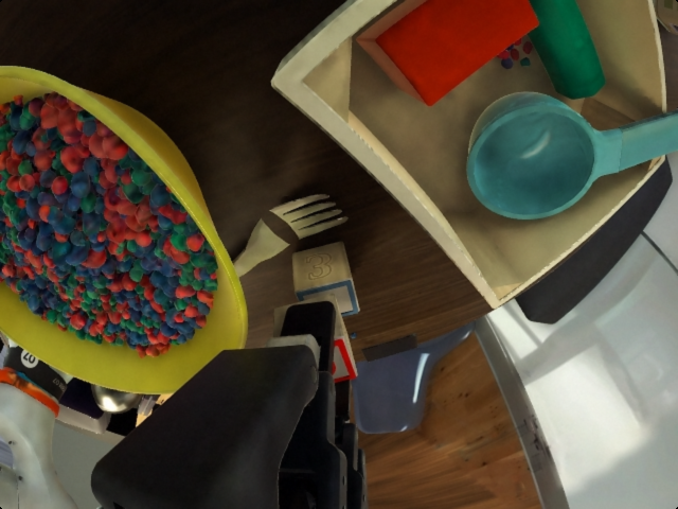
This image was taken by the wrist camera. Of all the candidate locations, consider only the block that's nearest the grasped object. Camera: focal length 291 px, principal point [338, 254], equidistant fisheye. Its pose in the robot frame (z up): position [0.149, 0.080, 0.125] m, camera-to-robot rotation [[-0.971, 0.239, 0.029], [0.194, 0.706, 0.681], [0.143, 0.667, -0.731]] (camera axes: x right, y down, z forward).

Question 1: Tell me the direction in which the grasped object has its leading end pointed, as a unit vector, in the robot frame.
[0.05, 0.20, -0.98]
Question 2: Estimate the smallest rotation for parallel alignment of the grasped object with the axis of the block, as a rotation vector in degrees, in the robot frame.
[-12, 3, 0]
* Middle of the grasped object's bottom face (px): [312, 321]
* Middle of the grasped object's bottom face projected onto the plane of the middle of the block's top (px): [310, 306]
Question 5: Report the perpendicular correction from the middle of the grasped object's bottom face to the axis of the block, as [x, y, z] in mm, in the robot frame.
[-9.6, 2.1, 0.0]
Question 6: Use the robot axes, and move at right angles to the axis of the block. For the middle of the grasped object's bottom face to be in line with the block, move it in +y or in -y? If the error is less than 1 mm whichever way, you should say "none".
+y
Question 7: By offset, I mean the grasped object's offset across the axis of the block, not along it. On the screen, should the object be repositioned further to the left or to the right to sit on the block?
It should be repositioned further to the right.
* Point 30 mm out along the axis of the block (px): [337, 354]
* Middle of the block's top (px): [329, 304]
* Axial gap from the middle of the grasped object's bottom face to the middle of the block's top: 10 mm
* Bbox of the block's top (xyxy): [295, 280, 359, 324]
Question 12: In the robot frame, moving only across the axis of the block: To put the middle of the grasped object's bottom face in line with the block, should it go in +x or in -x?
-x
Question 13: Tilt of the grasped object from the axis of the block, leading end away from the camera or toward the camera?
Away
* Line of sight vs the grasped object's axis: 43°
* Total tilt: 12°
